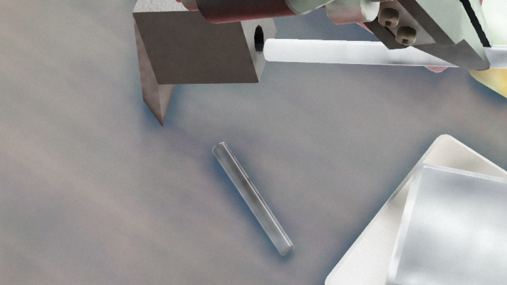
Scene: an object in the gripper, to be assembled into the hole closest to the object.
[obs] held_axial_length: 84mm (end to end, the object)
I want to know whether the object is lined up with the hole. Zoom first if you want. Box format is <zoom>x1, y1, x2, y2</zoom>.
<zoom>210, 0, 380, 170</zoom>
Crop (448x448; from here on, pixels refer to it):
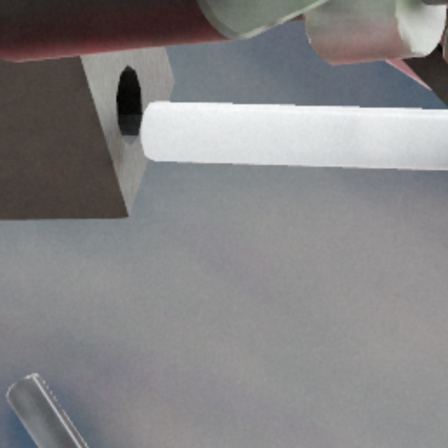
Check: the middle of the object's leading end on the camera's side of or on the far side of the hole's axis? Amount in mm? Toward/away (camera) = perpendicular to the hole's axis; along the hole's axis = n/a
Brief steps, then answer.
Leading end at (147, 131), hole at (129, 105)
Gap along the axis ≈ 3.7 mm
Pushed straight in, it lands at (115, 131)
Its miss has a component of 14.0 px towards the camera
Scale that way ≈ 2.89 px/mm
Offset = 14.0 / 2.89 = 4.8 mm
Answer: Camera's side, 4.8 mm
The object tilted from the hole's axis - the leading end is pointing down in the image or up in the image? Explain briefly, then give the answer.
Leading end at (147, 131)
30 mm back along its center line: (409, 138)
If it were straight, that would be at (407, 125)
The difference has a component of 13.3 px down in the image
At about 9.15 px/mm, that's 13.3 / 9.15 = 1.5 mm
Its rear end leans asin(1.5 / 30) = 3° that way, so its leading end points up in the image
Answer: Up
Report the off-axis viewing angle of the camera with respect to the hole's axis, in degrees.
71 degrees
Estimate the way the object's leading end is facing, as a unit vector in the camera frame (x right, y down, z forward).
[-0.95, -0.04, 0.30]
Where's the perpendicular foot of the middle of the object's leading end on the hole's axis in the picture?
(160, 104)
